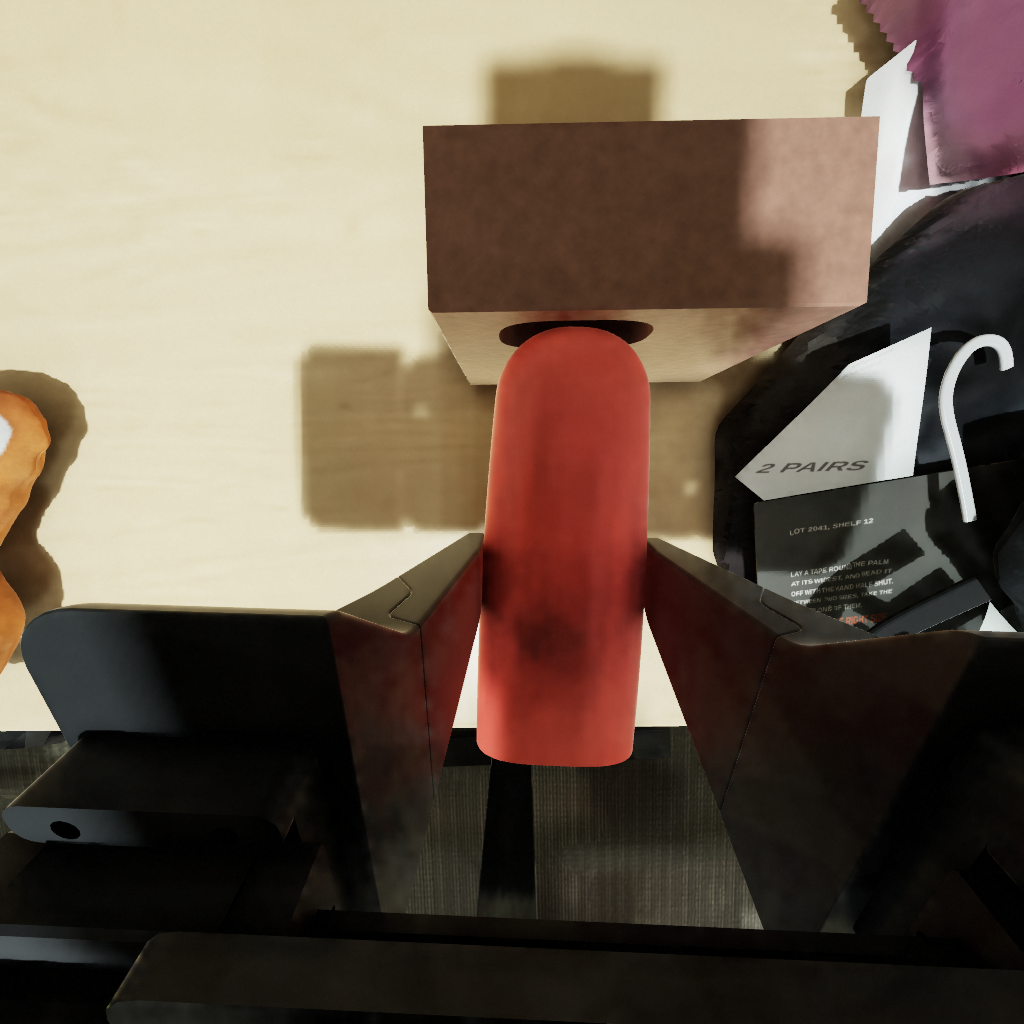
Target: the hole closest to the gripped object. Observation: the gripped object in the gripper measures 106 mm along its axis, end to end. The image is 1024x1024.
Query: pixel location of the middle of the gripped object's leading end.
(575, 328)
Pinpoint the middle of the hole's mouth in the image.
(574, 335)
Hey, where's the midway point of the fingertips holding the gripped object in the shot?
(556, 554)
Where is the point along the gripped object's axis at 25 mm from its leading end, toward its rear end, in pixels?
(568, 443)
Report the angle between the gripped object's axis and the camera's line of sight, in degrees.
80°
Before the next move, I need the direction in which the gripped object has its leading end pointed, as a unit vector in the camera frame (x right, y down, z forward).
[0.02, -0.97, -0.22]
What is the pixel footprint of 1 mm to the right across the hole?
4.2
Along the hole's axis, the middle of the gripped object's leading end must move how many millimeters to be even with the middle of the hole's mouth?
1.4 mm
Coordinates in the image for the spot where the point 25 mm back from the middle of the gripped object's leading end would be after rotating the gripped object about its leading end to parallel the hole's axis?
(574, 443)
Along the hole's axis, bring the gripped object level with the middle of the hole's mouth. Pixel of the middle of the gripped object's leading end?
(575, 322)
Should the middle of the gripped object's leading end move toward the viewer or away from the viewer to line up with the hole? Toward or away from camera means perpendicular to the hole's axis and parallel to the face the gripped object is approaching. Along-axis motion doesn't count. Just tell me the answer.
Away
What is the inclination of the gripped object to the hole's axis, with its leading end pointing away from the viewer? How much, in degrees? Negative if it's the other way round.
-7
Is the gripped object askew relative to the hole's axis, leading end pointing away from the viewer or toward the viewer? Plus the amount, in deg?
Toward, 7°
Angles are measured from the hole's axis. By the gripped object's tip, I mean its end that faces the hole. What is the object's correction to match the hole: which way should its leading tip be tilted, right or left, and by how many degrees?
Left, 3 degrees
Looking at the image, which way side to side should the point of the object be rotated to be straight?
Left
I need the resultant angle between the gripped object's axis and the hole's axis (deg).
7°
